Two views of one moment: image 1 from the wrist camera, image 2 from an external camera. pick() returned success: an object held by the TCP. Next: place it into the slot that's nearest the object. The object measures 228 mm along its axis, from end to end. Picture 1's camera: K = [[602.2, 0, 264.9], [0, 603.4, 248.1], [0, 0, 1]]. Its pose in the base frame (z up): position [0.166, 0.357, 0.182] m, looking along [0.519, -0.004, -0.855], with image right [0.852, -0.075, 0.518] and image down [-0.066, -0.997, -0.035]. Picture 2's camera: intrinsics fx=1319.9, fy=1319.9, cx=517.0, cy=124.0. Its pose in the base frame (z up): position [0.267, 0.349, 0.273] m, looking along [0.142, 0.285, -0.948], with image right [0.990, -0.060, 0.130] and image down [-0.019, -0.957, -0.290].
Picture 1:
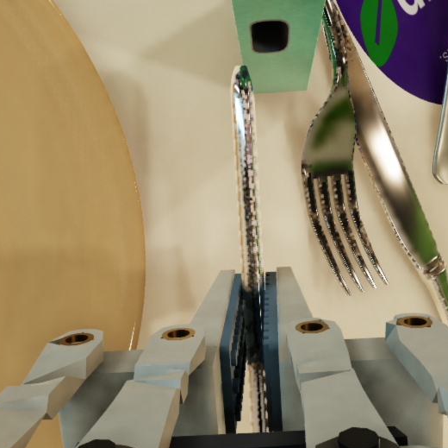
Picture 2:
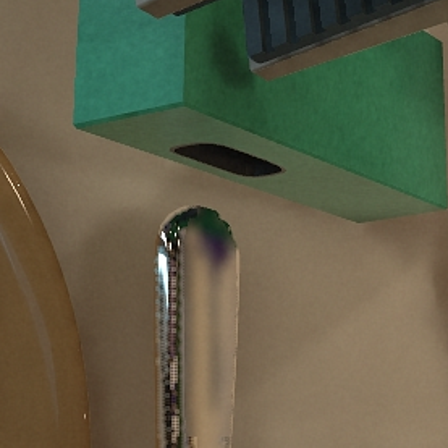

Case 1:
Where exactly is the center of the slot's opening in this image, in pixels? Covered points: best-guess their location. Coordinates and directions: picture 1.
[270, 37]

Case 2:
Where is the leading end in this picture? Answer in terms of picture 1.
[241, 69]

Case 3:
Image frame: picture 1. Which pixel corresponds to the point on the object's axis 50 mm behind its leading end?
[251, 260]

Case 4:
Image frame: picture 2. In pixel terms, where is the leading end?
[200, 208]

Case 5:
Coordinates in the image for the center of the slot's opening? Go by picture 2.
[231, 160]

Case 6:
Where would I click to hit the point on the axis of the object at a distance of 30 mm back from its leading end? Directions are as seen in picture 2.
[195, 385]

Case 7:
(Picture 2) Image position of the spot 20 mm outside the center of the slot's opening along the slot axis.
[229, 276]

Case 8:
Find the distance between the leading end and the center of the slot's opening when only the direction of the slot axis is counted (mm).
7 mm

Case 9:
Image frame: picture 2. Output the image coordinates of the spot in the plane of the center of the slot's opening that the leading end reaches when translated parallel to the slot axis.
[201, 170]

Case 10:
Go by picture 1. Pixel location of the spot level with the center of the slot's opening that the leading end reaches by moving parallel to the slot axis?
[239, 42]

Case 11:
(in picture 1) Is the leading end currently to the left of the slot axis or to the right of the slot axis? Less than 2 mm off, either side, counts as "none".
Left

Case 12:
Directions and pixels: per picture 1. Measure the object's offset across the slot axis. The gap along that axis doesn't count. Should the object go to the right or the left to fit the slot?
It should go to the right.

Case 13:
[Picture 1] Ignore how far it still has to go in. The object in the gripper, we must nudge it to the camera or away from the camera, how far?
To the camera, 2 mm.

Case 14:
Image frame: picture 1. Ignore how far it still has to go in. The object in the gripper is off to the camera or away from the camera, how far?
Away from the camera, 2 mm.

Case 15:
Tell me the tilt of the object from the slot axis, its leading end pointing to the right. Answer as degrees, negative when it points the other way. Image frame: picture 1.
0.9

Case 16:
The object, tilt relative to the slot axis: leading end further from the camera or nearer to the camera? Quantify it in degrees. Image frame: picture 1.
Nearer, 0.7°

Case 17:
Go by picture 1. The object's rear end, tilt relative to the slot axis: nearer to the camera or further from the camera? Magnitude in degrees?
Further, 0.7°
